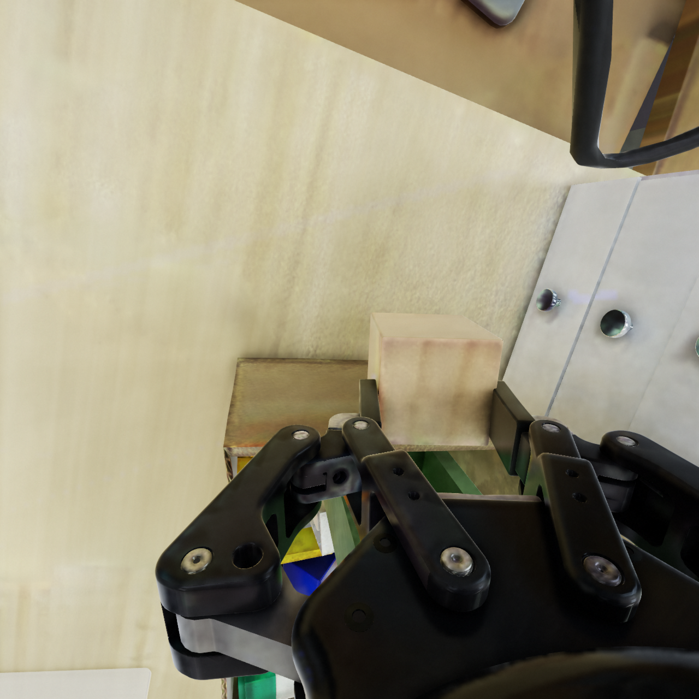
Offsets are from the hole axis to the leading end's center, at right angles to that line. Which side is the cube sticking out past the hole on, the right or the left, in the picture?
right

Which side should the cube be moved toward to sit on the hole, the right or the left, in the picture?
left

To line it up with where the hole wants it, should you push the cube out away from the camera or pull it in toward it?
Push out

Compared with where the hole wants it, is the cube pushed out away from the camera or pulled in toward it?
Pulled in

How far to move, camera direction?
4.4 mm away from the camera.

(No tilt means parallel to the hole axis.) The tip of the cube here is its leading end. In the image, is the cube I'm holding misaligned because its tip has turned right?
Yes

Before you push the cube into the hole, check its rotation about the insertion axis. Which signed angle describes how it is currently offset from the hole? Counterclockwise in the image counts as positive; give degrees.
-10°

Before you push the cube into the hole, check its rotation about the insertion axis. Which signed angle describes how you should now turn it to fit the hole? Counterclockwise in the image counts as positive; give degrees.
+10°

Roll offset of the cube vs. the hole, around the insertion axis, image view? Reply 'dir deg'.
cw 10
